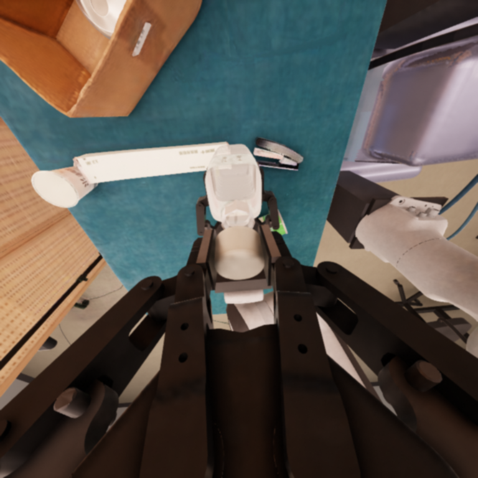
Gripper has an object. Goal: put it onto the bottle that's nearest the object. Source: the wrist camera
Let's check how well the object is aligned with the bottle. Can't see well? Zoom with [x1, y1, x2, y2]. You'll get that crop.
[190, 180, 290, 280]
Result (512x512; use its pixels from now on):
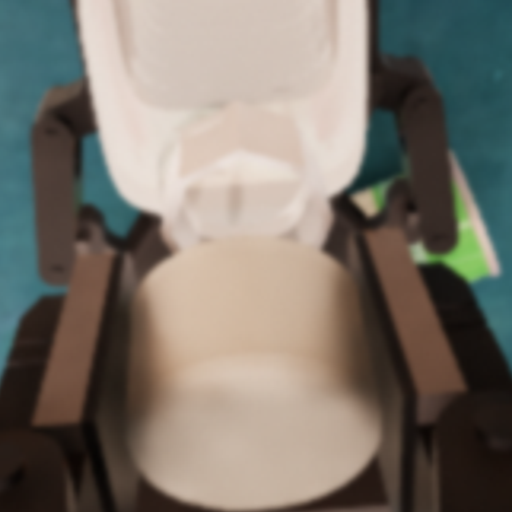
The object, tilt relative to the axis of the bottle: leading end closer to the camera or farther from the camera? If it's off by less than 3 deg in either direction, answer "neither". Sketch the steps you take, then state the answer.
Leading end at (246, 321)
20 mm back along its center line: (254, 442)
If it were straight, that would be at (252, 423)
The difference has a component of 20.9 px farther from the camera
At about 5.91 px/mm, that's 20.9 / 5.91 = 3.5 mm
Its back end leans asin(3.5 / 20) = 10° that way, so its leading end points closer to the camera
Final answer: Closer
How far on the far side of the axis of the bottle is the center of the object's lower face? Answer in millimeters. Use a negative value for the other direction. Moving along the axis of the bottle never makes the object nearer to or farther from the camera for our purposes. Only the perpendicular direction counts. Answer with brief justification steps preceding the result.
Leading end at (246, 321), bottle at (247, 228)
Gap along the axis ≈ 19.3 mm
Pushed straight on, it lands at (242, 245)
Its miss has a component of 16.5 px farther from the camera
Scale that way ≈ 5.48 px/mm
Offset = 16.5 / 5.48 = 3.0 mm
Final answer: 3.0
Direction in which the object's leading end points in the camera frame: [-0.05, -0.73, 0.69]
